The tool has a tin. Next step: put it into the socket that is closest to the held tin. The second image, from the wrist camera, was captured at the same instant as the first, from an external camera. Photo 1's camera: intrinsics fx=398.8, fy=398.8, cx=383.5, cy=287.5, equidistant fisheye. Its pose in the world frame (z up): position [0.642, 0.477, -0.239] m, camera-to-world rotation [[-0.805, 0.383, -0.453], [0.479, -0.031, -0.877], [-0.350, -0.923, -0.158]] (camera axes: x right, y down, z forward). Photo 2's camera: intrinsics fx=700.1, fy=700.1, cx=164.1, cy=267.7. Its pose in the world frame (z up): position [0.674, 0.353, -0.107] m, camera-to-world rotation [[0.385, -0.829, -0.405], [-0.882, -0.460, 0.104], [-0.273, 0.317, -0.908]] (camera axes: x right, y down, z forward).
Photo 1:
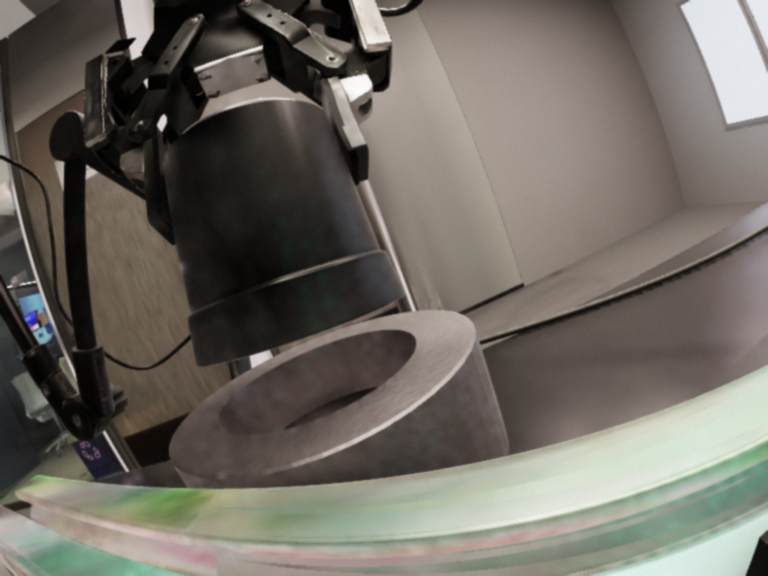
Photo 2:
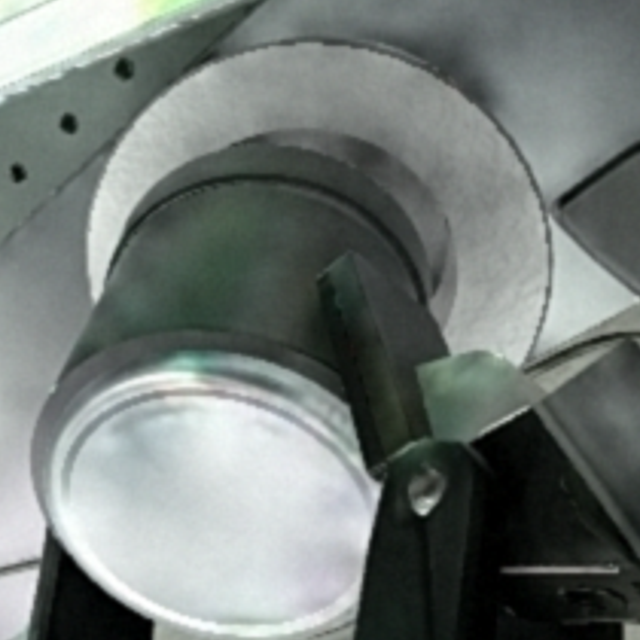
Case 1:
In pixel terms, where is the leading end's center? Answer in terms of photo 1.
[301, 329]
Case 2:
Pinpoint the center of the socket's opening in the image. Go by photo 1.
[314, 375]
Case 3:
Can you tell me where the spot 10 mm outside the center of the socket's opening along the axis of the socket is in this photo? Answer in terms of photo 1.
[303, 350]
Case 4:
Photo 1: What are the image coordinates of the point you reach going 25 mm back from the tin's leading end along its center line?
[278, 260]
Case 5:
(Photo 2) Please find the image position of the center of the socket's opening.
[297, 278]
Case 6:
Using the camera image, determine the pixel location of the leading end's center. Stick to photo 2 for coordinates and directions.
[265, 295]
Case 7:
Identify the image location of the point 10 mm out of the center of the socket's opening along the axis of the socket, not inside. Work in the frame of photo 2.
[293, 292]
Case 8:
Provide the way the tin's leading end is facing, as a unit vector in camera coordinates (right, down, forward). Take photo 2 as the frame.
[0.22, -0.43, 0.87]
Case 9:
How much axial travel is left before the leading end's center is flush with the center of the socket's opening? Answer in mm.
18.6 mm
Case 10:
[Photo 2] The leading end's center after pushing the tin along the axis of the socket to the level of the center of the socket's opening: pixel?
[275, 270]
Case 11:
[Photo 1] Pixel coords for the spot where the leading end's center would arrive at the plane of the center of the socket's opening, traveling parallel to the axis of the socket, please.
[322, 377]
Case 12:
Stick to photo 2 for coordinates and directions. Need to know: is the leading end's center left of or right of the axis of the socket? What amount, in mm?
6.3 mm left
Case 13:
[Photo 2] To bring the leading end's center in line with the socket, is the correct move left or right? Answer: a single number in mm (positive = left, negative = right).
-6.3
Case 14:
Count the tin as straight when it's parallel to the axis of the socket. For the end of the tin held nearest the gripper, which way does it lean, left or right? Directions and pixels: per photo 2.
right
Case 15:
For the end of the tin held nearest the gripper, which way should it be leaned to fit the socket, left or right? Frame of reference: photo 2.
left
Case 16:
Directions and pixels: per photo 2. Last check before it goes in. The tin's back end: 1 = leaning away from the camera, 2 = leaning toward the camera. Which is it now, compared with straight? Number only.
1
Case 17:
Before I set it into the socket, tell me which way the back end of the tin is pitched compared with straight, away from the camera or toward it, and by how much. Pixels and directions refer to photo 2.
Away from the camera by 5.9°
